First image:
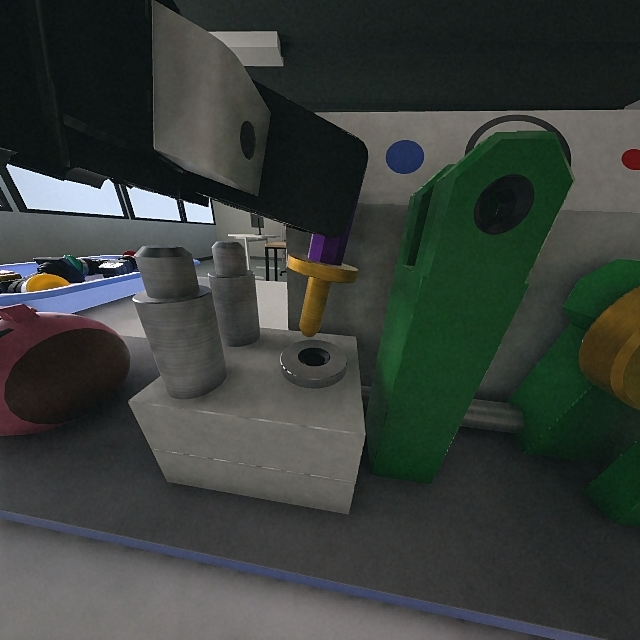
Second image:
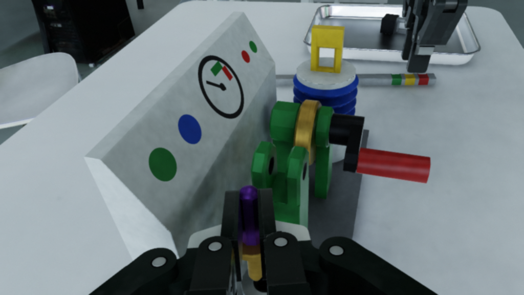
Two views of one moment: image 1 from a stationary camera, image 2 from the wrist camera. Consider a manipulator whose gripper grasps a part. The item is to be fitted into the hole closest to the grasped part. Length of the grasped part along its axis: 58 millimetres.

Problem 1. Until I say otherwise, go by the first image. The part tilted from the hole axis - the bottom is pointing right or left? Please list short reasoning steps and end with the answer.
Bottom at (308, 334)
30 mm back along its center line: (325, 255)
If it were straight, that would be at (309, 253)
The difference has a component of 16.0 px right
At about 3.04 px/mm, that's 16.0 / 3.04 = 5.3 mm
Its top leans asin(5.3 / 30) = 10° that way, so its bottom points left
So: left

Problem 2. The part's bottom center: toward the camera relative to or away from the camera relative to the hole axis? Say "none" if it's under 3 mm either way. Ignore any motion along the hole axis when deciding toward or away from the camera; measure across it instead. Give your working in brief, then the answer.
The first image: bottom at (308, 334), hole at (314, 356)
The second image: bottom at (256, 277), hole at (264, 281)
Let g be the gap along the axis, d the offset away from the first image's camera, and s the offset to the right in the first image
s ≈ -2.6 mm
In the first image it looks 8.4 mm out along the axis: 0.82 g + 0.57 d + 0.01 s = 8.4
In the second image it looks -4.2 mm across the axis (right is positive): -0.97 d + 0.24 s = -4.2
Solving: g = 7.7 mm, d = 3.7 mm
So: away

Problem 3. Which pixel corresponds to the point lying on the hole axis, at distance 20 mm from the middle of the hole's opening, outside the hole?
(315, 308)

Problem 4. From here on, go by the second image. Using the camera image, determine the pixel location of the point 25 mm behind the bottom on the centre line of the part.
(253, 242)

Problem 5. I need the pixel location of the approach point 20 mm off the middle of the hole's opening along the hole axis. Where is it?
(262, 260)

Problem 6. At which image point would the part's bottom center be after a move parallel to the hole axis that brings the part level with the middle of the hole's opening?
(257, 285)

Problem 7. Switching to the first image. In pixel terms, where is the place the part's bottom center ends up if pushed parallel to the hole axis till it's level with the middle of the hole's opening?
(307, 350)
